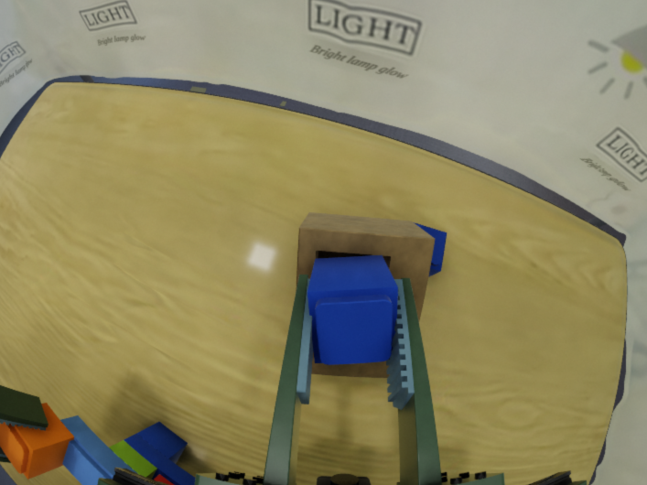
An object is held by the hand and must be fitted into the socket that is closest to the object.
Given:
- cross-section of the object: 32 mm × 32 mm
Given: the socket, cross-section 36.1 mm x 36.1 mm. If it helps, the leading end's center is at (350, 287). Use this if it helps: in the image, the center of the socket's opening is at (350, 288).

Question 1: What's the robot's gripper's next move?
Twist the object 8° clockwise, as seen from its rear end. Then push it straight in.

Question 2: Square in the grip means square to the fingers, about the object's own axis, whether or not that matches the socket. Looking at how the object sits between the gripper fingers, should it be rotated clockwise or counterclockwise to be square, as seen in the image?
Clockwise

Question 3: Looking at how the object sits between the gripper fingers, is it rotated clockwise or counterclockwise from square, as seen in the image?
Counterclockwise

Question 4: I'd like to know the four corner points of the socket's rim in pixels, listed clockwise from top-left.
(315, 250), (390, 256), (380, 321), (311, 316)

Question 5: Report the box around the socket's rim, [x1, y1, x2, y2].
[311, 250, 390, 321]

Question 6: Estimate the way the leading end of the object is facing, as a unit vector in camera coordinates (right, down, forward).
[0.01, -0.20, 0.98]

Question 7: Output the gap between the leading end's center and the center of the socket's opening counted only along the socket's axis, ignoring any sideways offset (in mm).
1 mm

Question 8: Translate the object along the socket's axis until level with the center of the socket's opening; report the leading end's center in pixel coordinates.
(349, 287)

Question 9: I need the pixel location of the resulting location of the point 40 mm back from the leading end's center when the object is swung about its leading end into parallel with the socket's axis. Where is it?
(353, 330)
